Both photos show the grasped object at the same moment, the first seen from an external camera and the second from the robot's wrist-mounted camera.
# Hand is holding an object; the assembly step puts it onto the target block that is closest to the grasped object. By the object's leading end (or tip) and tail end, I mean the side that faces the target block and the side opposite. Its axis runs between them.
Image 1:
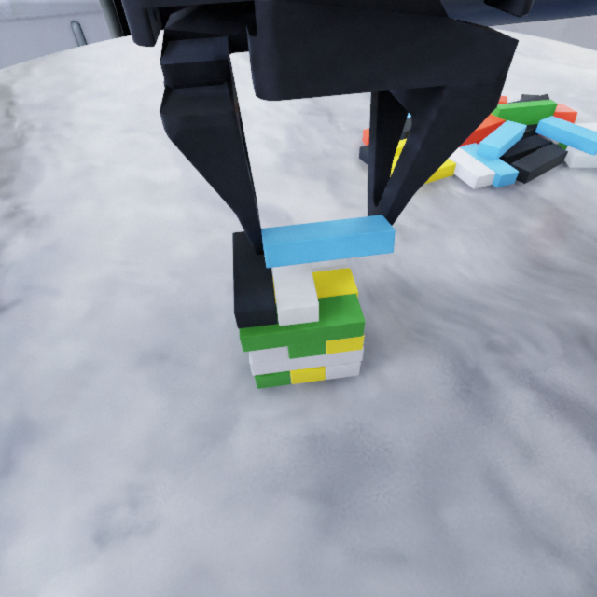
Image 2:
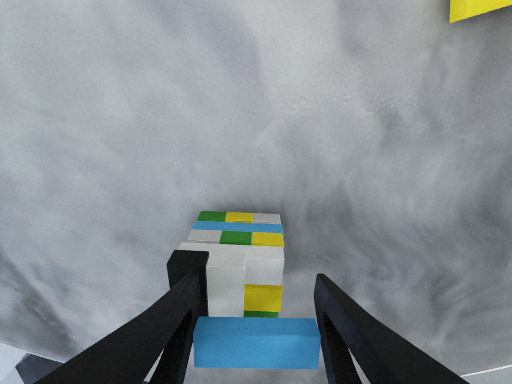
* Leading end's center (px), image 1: (327,251)
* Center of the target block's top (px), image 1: (332,281)
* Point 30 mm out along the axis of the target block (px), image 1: (334,226)
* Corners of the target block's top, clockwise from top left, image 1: (307,272), (350,266), (359,292), (314,298)
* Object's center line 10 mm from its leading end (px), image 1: (326,229)
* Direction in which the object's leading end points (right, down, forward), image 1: [0.06, 0.83, 0.55]
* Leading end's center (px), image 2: (256,332)
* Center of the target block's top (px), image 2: (262,300)
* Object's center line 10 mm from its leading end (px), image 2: (256,352)
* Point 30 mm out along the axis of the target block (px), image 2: (263,363)
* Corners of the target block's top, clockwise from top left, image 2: (243,287), (283,289), (281,312), (243,311)
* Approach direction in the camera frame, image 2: [0.02, -0.41, 0.91]
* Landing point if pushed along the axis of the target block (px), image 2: (257,300)
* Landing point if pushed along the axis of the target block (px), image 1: (326,282)
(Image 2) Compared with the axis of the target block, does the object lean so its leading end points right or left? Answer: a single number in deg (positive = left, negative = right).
1
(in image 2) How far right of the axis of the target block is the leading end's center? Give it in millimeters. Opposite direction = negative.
-2.9
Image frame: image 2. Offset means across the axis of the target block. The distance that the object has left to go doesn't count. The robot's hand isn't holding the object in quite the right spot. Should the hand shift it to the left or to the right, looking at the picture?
It should shift it to the right.
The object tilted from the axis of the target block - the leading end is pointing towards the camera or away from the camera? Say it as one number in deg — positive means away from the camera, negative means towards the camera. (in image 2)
13
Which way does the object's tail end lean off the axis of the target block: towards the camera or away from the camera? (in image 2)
Towards
